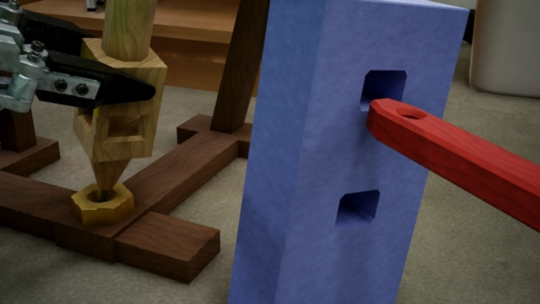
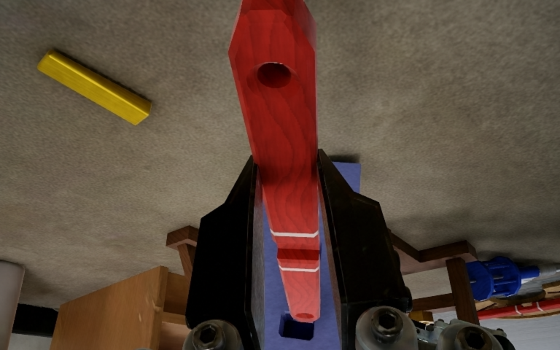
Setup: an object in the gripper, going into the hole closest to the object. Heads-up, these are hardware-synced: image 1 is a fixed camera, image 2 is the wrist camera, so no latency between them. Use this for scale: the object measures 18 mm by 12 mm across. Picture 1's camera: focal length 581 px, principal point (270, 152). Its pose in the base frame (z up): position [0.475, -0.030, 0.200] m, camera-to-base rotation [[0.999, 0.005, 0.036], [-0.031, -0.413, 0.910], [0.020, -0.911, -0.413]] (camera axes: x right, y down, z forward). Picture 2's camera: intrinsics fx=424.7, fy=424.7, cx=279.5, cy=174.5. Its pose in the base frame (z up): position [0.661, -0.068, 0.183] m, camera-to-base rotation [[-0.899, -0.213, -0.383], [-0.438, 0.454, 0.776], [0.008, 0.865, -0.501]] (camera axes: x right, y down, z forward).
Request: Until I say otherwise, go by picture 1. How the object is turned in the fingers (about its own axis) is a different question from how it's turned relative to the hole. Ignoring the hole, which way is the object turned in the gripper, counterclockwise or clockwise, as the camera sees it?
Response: It's turned clockwise in the gripper.
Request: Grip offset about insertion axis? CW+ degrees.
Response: +8°
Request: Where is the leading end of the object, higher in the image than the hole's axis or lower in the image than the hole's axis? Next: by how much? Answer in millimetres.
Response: 8.8 mm lower
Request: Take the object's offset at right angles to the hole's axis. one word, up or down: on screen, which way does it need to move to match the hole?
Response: up
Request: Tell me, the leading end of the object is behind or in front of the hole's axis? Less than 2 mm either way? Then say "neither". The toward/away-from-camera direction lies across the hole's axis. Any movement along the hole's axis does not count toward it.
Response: In front
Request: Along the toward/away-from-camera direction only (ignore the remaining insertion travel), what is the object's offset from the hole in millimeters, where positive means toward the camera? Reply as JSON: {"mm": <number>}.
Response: {"mm": 2.7}
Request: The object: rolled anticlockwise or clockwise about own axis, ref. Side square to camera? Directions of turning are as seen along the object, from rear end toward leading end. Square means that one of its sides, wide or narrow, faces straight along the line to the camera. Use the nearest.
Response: Anticlockwise
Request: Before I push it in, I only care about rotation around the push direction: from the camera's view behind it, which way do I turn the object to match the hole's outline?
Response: Clockwise
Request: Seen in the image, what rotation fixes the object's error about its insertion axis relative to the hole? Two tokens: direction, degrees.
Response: clockwise 3
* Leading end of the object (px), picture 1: (375, 112)
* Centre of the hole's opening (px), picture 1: (383, 90)
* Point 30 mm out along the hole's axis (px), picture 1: (443, 114)
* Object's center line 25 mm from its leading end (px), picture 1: (423, 137)
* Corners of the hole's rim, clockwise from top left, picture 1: (366, 69), (408, 70), (399, 109), (358, 111)
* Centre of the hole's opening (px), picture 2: (296, 325)
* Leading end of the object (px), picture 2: (306, 313)
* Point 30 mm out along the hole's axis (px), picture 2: (294, 315)
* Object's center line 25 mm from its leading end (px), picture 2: (304, 302)
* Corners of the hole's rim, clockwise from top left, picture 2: (281, 310), (315, 314), (312, 341), (278, 336)
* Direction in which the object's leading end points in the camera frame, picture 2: [0.08, 0.54, 0.84]
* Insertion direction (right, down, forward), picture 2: [0.08, 0.50, 0.86]
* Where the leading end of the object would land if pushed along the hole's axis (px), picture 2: (306, 314)
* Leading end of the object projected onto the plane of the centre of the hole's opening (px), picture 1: (369, 109)
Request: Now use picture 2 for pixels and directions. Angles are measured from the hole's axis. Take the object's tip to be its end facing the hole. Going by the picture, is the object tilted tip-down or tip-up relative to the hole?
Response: tip-down
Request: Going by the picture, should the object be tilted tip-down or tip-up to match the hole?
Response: tip-up
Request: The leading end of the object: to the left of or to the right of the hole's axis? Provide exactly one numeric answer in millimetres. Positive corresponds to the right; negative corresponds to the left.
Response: 6.2
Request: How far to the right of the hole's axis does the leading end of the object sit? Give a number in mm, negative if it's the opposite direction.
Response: 6.2
